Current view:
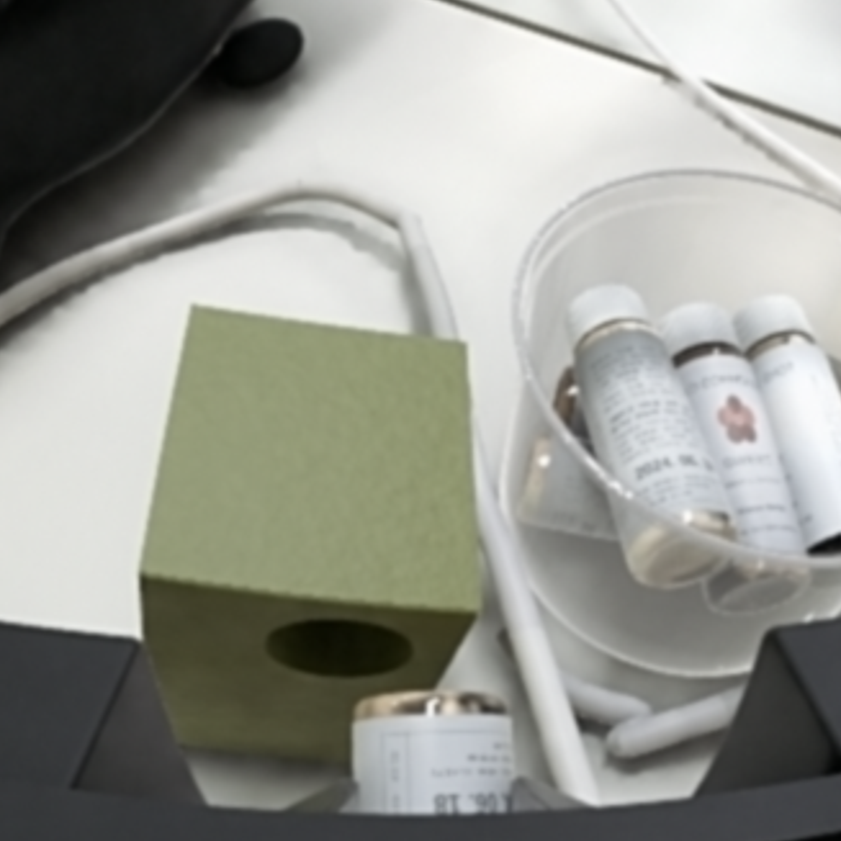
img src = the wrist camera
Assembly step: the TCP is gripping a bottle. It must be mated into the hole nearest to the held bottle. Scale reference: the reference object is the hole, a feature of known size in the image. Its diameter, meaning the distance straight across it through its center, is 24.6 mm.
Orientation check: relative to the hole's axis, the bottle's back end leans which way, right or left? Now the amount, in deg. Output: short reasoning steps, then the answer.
Leading end at (431, 700)
10 mm back along its center line: (433, 761)
If it were straight, that would be at (432, 758)
The difference has a component of 1.8 px right
At about 6.72 px/mm, that's 1.8 / 6.72 = 0.3 mm
Its back end leans asin(0.3 / 10) = 2° that way, so its leading end points left
So: 2 deg right
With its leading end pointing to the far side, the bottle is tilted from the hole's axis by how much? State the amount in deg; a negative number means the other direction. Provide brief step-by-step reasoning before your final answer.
If it were straight, the bottle would be seen about 69° from end-on
It's seen about 82° from end-on
Its back end leans 82 - 69 = 13° to the far side, so its leading end points to the near side
So: -13
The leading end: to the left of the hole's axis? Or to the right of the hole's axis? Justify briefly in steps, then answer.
Leading end at (431, 700), hole at (338, 650)
Gap along the axis ≈ 11.3 mm
Pushed straight in, it lands at (429, 636)
Its miss has a component of 90.9 px right
Scale that way ≈ 6.21 px/mm
Offset = 90.9 / 6.21 = 14.6 mm
So: right
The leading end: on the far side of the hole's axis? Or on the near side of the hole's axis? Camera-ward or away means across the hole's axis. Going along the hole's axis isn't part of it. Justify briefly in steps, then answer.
Leading end at (431, 700), hole at (338, 650)
Gap along the axis ≈ 11.3 mm
Pushed straight in, it lands at (429, 636)
Its miss has a component of 15.0 px to the near side
Scale that way ≈ 2.44 px/mm
Offset = 15.0 / 2.44 = 6.1 mm
So: near side
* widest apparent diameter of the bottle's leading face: 152 px
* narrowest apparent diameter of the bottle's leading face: 20 px
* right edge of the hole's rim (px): (414, 651)
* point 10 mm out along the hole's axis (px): (336, 704)
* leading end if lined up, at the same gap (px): (336, 711)
